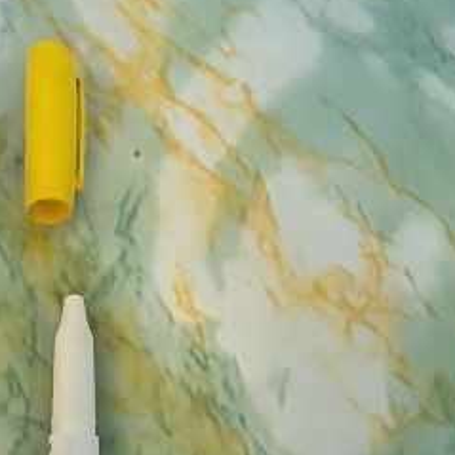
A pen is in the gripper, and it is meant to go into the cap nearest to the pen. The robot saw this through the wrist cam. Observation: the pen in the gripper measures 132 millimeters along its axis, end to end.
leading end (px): (74, 288)
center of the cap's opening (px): (49, 212)
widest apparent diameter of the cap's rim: 41 px
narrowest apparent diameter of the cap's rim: 25 px
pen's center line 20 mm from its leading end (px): (73, 376)
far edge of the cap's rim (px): (50, 224)
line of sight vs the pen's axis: 64 degrees
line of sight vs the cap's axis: 56 degrees
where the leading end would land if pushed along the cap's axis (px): (74, 207)

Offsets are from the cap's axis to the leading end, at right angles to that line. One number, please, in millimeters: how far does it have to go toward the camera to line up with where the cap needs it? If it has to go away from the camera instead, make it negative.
-2 mm

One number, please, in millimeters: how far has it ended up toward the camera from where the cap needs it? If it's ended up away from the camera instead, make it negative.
+2 mm

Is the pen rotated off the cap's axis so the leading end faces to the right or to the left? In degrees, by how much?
0 degrees
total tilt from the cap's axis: 0 degrees
